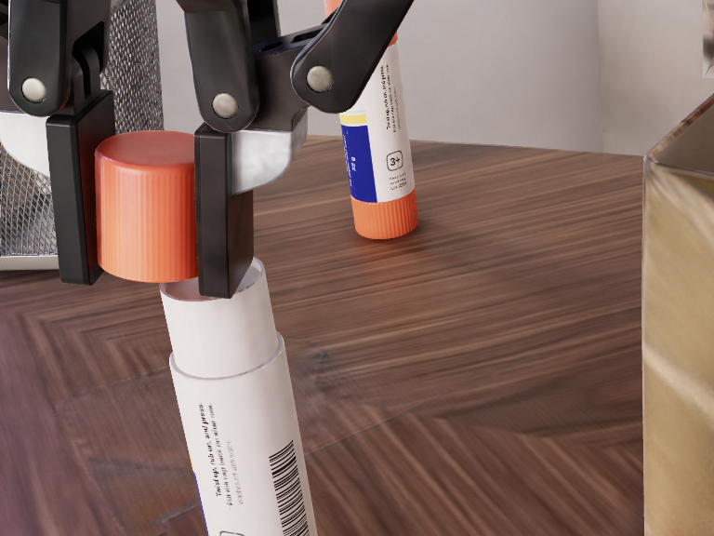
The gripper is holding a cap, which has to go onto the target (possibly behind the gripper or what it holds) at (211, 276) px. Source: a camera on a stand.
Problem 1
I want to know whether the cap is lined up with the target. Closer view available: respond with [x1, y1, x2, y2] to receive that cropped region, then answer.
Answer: [40, 40, 420, 420]
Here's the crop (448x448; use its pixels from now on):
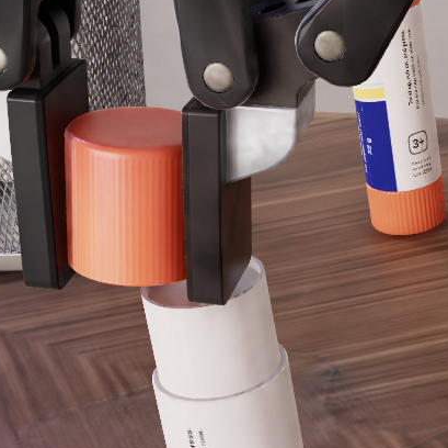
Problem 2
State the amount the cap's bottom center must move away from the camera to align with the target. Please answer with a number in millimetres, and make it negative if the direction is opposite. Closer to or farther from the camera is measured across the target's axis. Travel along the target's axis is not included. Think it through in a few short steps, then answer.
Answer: Bottom at [140, 257], target at [202, 278]
Gap along the axis ≈ 7.5 mm
Pushed straight on, it lands at [148, 293]
Its miss has a component of 3.2 px toward the camera
Scale that way ≈ 2.27 px/mm
Offset = 3.2 / 2.27 = 1.4 mm
So: 1.4
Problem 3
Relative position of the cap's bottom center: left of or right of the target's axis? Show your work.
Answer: Bottom at [140, 257], target at [202, 278]
Gap along the axis ≈ 7.5 mm
Pushed straight on, it lands at [148, 293]
Its miss has a component of 56.2 px left
Scale that way ≈ 5.34 px/mm
Offset = 56.2 / 5.34 = 10.5 mm
So: left
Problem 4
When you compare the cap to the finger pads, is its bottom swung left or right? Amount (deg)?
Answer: left, 1°
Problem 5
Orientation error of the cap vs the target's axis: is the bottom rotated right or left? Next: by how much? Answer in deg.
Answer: left, 11°
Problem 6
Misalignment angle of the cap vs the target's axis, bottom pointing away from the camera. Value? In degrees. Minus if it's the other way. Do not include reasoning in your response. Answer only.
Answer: -1
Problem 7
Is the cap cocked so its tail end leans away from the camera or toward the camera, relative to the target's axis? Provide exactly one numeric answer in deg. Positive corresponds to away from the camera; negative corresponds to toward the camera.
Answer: 1
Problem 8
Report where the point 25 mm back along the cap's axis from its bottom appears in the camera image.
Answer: [139, 128]
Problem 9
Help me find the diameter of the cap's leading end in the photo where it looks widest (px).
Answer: 146 px
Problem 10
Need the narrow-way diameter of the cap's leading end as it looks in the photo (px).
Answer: 56 px
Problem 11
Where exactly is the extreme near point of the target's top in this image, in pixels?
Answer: [209, 306]
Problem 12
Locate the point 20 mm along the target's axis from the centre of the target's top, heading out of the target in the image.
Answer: [183, 182]
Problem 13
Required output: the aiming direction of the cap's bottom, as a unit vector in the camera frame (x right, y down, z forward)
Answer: [-0.05, 0.92, 0.39]
